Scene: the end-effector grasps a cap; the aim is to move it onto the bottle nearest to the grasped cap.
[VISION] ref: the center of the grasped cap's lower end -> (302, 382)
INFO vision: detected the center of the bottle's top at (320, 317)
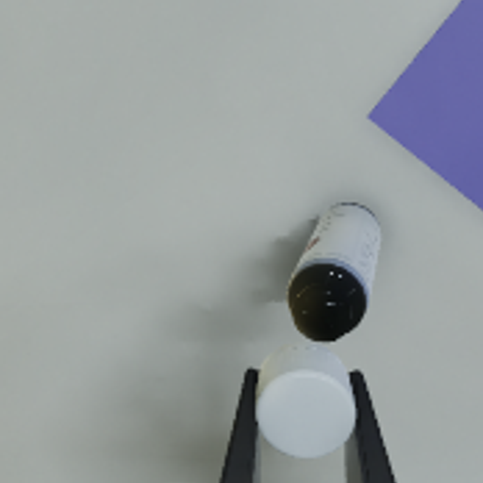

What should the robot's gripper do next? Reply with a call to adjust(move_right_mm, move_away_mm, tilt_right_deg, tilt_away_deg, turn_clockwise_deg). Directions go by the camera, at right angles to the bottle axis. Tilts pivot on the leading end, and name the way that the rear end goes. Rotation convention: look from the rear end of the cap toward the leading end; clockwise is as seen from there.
adjust(-0.9, -2.2, -12, 9, 0)
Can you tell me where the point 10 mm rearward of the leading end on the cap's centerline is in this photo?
(304, 407)
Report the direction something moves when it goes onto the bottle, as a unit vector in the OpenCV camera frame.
[0.31, -0.31, 0.90]
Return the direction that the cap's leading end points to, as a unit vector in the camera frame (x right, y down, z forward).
[0.08, -0.23, 0.97]
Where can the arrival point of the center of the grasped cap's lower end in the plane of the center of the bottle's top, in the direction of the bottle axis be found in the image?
(321, 324)
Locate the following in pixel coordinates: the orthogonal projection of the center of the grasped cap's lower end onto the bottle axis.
(301, 373)
